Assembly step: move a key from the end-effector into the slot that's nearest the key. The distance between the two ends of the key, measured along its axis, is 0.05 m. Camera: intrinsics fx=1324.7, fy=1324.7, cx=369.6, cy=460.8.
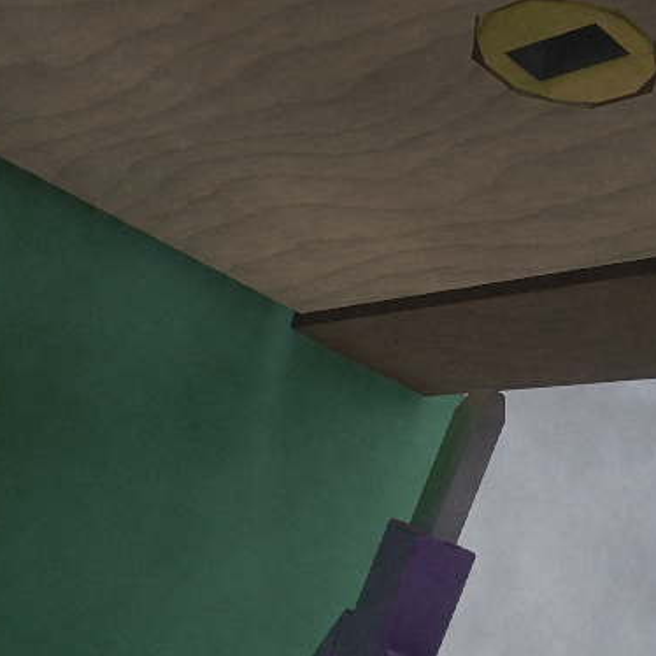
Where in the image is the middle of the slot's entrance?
[565, 53]

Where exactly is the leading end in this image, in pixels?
[488, 391]

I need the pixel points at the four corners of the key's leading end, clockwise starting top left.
[467, 386], [489, 386], [511, 396], [488, 394]

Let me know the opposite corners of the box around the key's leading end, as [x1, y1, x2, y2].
[467, 386, 511, 396]

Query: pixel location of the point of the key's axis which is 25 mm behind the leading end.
[395, 627]

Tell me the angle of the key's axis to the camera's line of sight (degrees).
85°

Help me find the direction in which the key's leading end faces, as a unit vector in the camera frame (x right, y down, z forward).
[0.37, -0.93, 0.01]

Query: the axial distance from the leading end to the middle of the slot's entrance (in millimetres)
34.9 mm

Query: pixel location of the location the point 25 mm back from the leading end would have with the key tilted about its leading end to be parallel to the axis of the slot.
[433, 638]

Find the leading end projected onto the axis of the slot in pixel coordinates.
[493, 377]

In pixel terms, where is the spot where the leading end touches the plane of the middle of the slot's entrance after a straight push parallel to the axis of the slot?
[559, 77]

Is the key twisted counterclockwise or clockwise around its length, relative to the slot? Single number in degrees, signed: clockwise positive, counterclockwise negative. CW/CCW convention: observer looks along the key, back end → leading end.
-30

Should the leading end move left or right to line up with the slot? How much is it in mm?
right, 0.1 mm

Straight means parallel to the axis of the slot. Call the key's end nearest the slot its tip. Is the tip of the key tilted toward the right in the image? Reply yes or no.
yes

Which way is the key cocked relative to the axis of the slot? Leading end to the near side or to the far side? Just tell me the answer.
near side

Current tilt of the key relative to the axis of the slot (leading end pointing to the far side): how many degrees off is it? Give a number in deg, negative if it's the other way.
-11

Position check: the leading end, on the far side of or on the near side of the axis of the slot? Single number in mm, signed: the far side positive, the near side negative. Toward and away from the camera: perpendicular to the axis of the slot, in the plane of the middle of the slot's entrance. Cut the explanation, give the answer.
4.8

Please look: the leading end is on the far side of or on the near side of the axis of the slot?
far side
